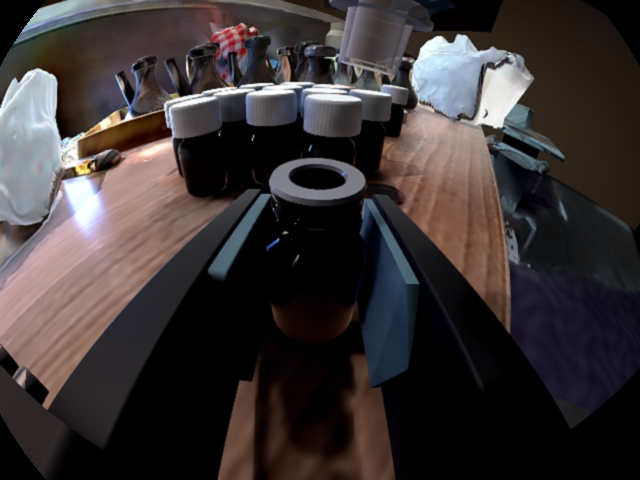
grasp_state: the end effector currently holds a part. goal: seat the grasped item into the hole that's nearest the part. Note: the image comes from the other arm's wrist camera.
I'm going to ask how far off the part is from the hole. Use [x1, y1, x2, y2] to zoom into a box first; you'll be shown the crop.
[150, 0, 490, 340]
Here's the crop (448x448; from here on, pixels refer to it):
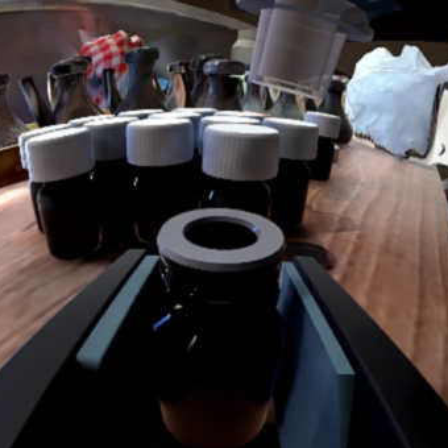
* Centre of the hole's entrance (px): (221, 231)
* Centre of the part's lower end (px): (286, 89)
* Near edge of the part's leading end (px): (289, 93)
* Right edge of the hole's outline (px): (258, 234)
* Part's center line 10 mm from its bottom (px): (304, 20)
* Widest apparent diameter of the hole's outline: 74 px
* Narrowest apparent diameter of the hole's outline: 32 px
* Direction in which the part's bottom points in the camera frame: [-0.18, 0.70, 0.69]
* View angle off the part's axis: 86.9 degrees
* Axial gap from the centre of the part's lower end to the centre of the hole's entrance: 21.1 mm
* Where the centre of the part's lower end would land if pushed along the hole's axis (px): (270, 232)
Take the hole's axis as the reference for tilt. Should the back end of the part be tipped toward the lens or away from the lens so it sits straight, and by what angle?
Away from the lens, 3.6°
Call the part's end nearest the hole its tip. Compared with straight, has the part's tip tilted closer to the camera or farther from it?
Farther from the camera.
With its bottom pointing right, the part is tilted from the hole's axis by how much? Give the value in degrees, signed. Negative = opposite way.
-8.4
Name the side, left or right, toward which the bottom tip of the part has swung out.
left
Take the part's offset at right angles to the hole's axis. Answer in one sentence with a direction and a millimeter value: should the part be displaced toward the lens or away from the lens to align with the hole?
It should be displaced 1.2 mm toward the lens.
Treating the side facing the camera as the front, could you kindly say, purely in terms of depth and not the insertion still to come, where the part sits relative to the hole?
Behind it
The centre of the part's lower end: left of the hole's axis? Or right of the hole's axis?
Right
